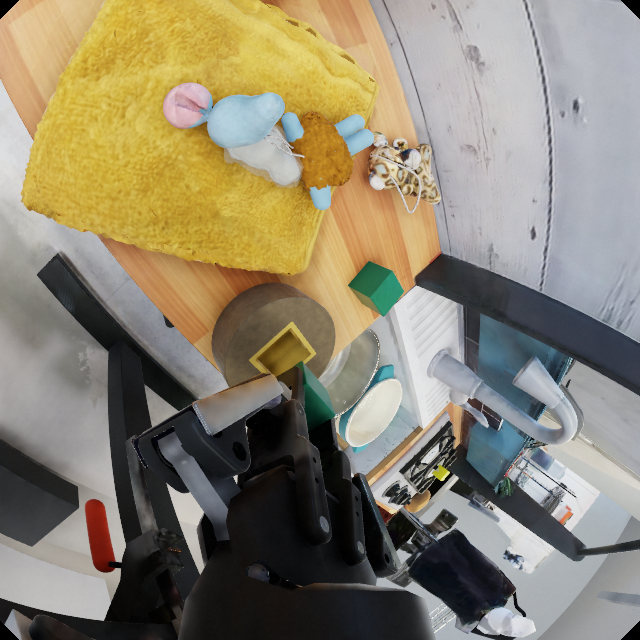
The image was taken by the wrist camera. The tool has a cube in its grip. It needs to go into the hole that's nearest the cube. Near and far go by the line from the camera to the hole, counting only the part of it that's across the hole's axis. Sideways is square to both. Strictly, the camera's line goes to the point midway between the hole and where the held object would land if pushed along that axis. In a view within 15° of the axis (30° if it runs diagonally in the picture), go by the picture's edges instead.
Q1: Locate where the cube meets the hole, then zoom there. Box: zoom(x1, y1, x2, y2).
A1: zoom(200, 300, 340, 440)
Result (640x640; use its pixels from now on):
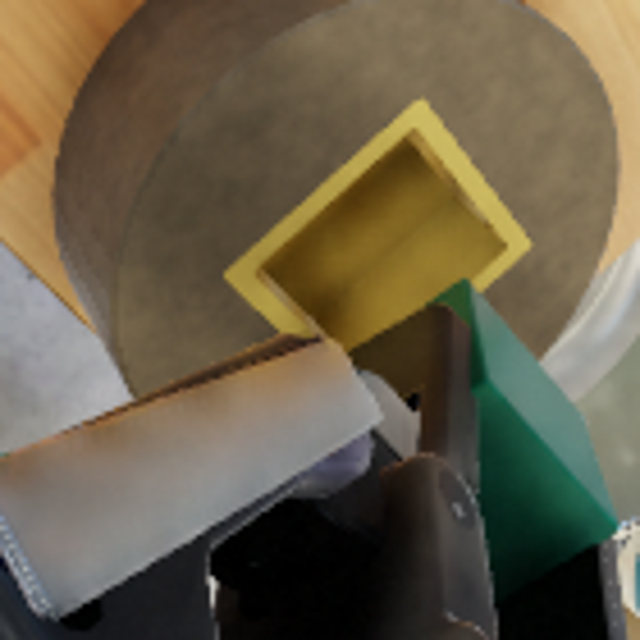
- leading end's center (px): (443, 404)
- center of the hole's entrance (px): (387, 259)
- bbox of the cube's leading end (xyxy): [298, 273, 585, 521]
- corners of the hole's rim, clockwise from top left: (251, 272), (415, 125), (509, 247), (362, 381)
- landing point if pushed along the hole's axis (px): (368, 317)
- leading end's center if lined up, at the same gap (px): (465, 343)
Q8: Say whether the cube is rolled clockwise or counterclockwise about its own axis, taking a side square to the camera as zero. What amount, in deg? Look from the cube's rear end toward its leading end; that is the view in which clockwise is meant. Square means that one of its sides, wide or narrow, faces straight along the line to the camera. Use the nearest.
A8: counterclockwise, 30 degrees
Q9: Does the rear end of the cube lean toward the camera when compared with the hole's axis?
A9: yes
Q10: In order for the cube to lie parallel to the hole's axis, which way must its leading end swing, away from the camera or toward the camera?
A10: toward
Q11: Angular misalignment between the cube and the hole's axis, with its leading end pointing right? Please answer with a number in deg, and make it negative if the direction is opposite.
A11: 15
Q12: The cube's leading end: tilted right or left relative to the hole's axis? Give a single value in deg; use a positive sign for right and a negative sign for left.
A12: 15
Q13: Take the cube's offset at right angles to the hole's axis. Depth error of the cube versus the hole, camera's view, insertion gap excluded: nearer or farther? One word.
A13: farther
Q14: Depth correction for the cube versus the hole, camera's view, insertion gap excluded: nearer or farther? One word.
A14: nearer
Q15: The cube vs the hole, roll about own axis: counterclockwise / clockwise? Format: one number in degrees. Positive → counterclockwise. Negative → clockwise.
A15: 2
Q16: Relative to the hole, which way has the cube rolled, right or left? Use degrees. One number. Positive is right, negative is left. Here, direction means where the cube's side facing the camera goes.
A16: -2
